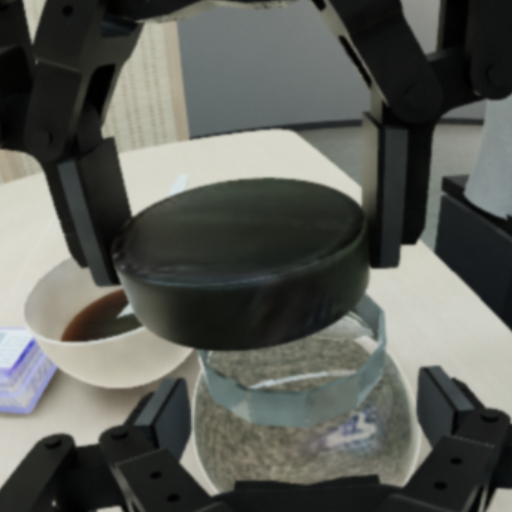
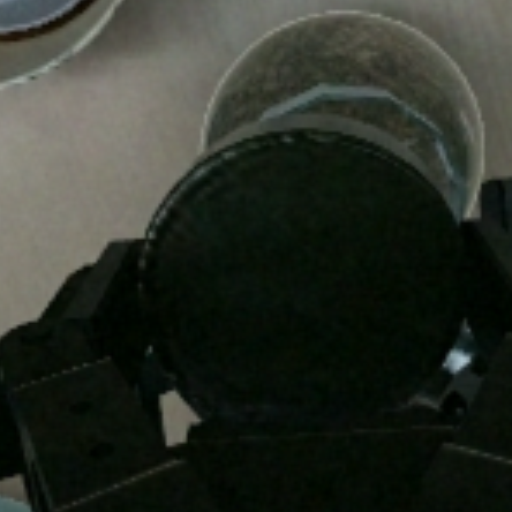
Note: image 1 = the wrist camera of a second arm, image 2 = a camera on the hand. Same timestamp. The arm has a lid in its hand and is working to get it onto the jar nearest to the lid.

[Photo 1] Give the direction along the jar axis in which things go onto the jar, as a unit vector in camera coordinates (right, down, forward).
[0.04, 0.80, 0.60]
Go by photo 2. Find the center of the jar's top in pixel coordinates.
(345, 214)
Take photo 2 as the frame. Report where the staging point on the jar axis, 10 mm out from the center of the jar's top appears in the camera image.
(349, 228)
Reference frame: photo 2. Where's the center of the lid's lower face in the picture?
(307, 261)
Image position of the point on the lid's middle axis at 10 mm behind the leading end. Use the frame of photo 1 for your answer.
(244, 240)
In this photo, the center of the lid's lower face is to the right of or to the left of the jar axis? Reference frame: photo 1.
left
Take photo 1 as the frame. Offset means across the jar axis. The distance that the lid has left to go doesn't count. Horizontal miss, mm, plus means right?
-11 mm
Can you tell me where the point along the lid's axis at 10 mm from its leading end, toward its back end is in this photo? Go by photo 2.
(308, 279)
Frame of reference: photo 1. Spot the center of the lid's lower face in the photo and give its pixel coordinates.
(248, 272)
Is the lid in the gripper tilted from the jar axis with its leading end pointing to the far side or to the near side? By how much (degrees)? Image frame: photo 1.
0°
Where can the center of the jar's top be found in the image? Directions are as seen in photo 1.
(289, 322)
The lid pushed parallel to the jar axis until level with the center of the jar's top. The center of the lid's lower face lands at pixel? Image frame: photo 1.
(255, 330)
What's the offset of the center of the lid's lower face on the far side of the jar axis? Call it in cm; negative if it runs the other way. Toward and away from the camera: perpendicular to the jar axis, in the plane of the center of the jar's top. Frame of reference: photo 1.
-0.2
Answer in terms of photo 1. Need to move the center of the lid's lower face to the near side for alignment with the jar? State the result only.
no
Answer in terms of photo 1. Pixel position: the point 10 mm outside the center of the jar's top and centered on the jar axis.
(287, 296)
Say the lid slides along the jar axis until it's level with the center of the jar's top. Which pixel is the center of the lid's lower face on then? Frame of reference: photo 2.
(304, 228)
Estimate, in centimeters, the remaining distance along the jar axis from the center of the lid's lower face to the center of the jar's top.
2.1 cm
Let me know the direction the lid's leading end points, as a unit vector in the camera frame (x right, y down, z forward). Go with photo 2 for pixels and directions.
[-0.03, -0.28, 0.96]
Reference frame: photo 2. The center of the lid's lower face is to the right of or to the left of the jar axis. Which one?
left
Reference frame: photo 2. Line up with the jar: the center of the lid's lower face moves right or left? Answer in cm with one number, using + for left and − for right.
-1.1
